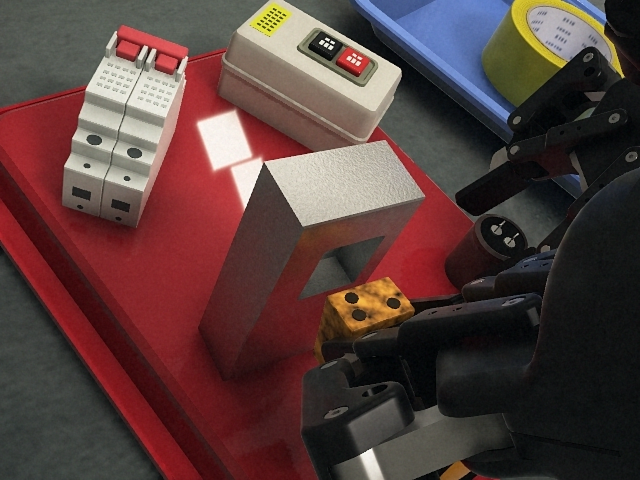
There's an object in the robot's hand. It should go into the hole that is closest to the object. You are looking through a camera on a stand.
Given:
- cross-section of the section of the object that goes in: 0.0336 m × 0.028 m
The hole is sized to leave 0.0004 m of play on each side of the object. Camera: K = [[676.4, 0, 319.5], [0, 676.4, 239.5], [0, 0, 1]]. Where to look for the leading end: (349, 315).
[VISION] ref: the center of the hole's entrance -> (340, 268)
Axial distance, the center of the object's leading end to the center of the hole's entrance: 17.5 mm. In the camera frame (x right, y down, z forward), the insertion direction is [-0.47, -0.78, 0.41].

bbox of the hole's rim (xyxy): [296, 234, 386, 300]
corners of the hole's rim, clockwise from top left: (325, 251), (386, 234), (353, 282), (296, 300)
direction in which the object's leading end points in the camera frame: [-0.50, -0.63, 0.59]
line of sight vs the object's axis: 60°
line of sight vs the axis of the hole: 69°
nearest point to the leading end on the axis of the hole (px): (363, 305)
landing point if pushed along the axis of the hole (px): (327, 278)

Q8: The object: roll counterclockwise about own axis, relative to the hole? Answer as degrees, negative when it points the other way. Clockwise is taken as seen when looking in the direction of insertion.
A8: 3

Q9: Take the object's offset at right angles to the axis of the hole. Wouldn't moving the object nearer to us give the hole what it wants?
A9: Yes

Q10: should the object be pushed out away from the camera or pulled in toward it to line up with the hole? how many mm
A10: pulled in toward the camera, 2 mm

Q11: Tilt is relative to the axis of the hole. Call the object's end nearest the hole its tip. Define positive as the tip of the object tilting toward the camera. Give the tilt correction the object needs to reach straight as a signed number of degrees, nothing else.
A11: 13

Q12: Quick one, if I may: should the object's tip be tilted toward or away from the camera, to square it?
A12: Toward
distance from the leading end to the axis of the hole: 7 mm
